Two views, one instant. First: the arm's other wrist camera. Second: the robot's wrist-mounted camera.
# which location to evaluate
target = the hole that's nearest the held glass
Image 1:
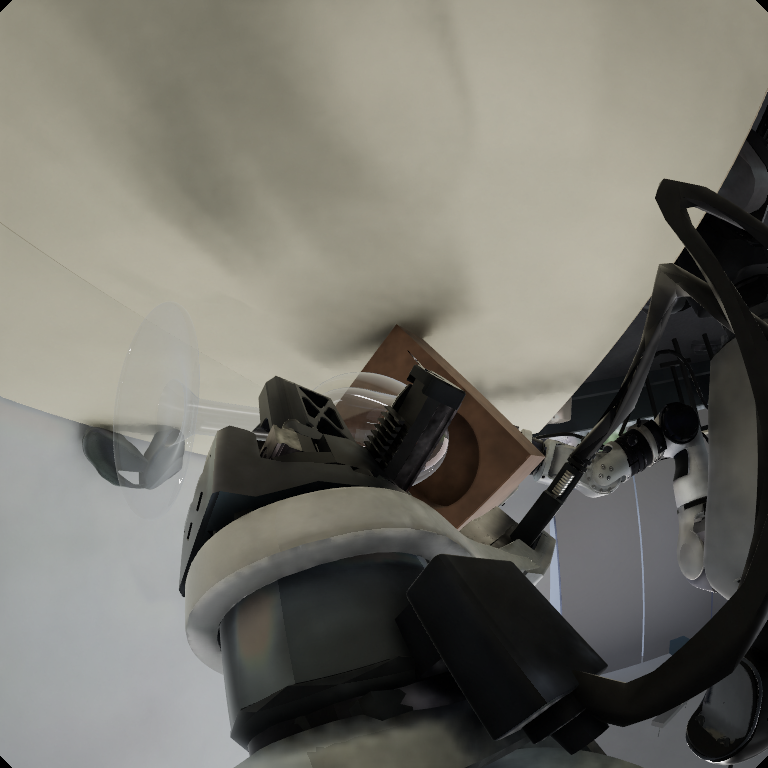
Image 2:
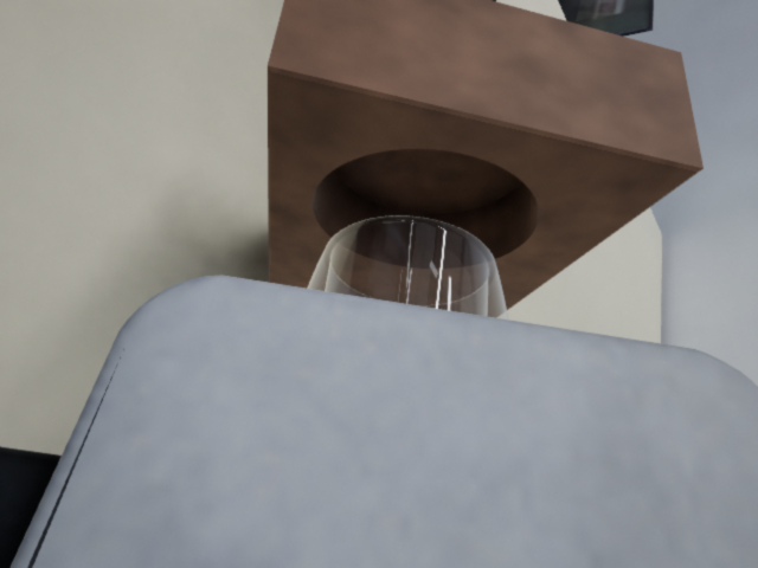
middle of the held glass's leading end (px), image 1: (409, 439)
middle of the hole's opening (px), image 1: (431, 457)
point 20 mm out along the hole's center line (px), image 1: (415, 455)
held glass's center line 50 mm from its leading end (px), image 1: (366, 435)
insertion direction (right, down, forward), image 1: [0.61, 0.21, 0.76]
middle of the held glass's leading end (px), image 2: (408, 267)
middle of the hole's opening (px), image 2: (422, 221)
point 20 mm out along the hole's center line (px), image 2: (418, 278)
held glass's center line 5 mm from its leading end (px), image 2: (407, 279)
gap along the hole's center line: 8 mm
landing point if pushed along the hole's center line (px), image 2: (410, 245)
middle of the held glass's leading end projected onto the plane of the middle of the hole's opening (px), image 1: (415, 440)
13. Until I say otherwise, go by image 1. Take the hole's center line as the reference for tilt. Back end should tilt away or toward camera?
away
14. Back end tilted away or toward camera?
toward
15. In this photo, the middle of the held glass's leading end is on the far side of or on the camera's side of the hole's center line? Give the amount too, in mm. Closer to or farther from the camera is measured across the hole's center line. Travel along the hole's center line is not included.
far side, 14 mm
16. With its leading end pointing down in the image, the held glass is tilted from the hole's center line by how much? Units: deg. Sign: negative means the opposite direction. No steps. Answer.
-2
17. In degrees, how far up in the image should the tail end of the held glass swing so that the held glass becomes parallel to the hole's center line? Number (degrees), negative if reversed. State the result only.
+2
